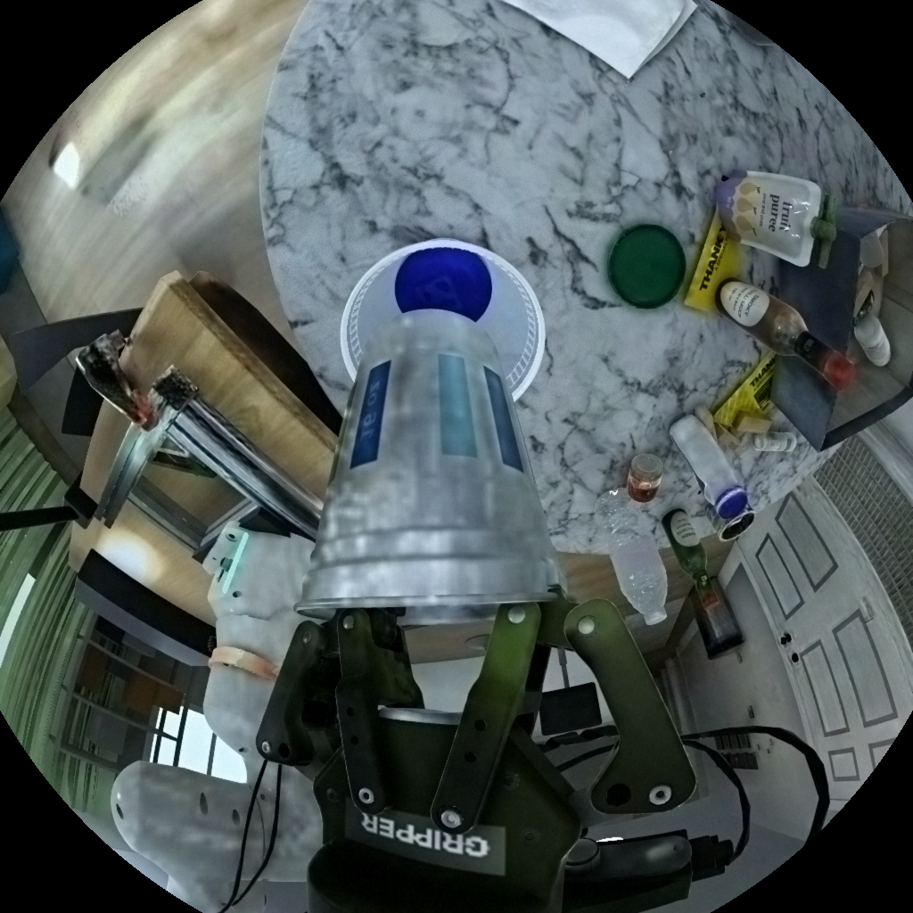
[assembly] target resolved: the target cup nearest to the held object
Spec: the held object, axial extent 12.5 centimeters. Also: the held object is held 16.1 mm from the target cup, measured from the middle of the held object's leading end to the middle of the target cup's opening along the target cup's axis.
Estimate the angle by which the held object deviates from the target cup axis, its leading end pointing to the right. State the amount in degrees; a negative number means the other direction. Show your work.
Leading end at (430, 357)
50 mm back along its center line: (431, 439)
If it were straight, that would be at (426, 412)
The difference has a component of 5.5 px to the right
At about 2.41 px/mm, that's 5.5 / 2.41 = 2.3 mm
Its tail end leans asin(2.3 / 50) = 3° that way, so its leading end points to the left
Final answer: -3
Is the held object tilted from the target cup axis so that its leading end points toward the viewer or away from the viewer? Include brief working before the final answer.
Leading end at (430, 357)
50 mm back along its center line: (431, 439)
If it were straight, that would be at (426, 412)
The difference has a component of 30.3 px away from the viewer
At about 1.94 px/mm, that's 30.3 / 1.94 = 15.6 mm
Its tail end leans asin(15.6 / 50) = 18° that way, so its leading end points toward the viewer
Final answer: toward
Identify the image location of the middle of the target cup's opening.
(442, 346)
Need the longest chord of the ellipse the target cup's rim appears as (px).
197
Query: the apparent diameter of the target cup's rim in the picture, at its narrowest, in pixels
178
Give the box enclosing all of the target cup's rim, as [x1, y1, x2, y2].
[344, 247, 541, 425]
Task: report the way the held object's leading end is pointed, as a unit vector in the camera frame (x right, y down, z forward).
[-0.05, -0.86, 0.50]
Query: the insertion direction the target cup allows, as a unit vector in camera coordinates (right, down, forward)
[-0.03, -0.66, 0.75]
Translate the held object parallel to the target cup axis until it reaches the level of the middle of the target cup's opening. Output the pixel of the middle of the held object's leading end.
(431, 345)
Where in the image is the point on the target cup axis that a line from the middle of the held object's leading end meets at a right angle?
(442, 358)
